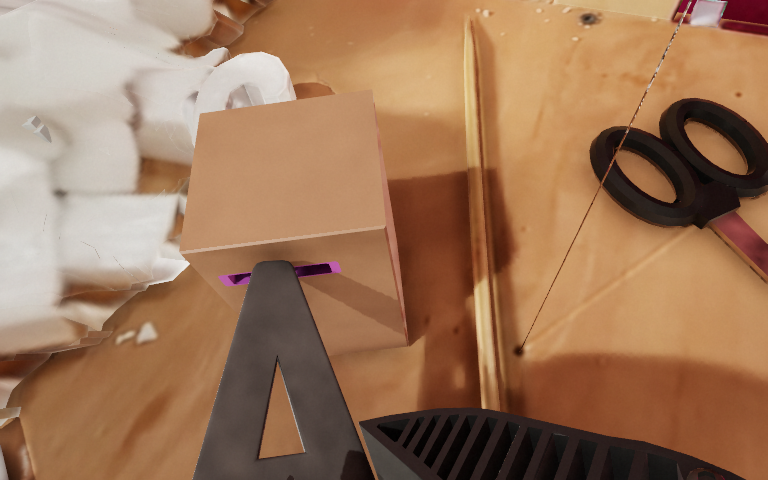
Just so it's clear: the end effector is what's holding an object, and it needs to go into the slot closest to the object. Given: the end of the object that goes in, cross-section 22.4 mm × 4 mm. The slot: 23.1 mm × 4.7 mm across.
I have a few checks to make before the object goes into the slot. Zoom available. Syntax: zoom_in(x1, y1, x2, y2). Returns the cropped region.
zoom_in(120, 110, 480, 470)
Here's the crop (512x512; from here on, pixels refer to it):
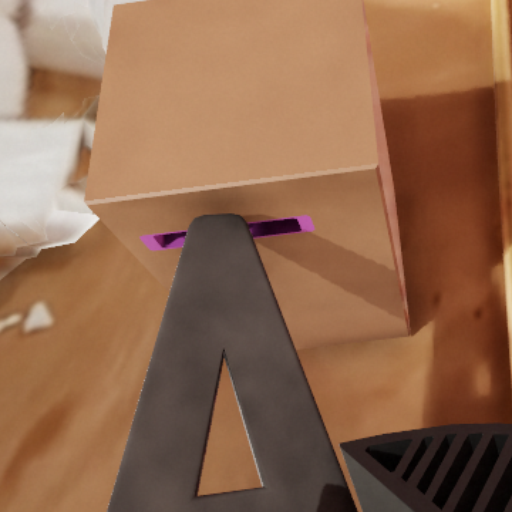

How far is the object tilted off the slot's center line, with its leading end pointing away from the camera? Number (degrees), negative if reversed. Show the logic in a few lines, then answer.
If it were straight, the object would be seen about 61° from end-on
It's seen about 65° from end-on
Its rear end leans 65 - 61 = 4° further from the camera, so its leading end points nearer to the camera
So: -4

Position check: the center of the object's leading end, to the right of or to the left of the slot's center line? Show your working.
Leading end at [217, 218], slot at [228, 233]
Gap along the axis ≈ 2.2 mm
Pushed straight in, it lands at [218, 205]
Its miss has a component of 10.6 px to the left
Scale that way ≈ 6.66 px/mm
Offset = 10.6 / 6.66 = 1.6 mm
So: Left

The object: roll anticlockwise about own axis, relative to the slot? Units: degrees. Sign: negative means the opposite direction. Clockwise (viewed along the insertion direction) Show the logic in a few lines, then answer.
Across its leading end, its midline runs from [189, 219] to [245, 217]
Matched to the slot, that would run from [190, 223] to [245, 213]
So it's rolled about 16° clockwise
So: -16

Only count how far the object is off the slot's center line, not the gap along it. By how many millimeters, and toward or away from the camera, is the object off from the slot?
8.9 mm toward the camera.

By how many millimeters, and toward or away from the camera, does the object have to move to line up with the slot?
8.9 mm away from the camera.

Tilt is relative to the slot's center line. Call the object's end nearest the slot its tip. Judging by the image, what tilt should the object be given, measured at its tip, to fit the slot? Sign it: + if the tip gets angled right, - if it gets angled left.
4°

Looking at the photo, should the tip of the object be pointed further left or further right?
It should be pointed further right.

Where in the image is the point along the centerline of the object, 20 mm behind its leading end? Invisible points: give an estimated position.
[224, 353]

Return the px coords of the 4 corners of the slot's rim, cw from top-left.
[151, 235], [296, 217], [302, 231], [162, 248]

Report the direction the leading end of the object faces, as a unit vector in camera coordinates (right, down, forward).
[-0.14, -0.88, 0.45]

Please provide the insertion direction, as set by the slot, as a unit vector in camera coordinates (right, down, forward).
[-0.08, -0.85, 0.52]

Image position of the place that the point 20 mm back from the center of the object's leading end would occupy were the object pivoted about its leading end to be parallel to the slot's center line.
[213, 351]
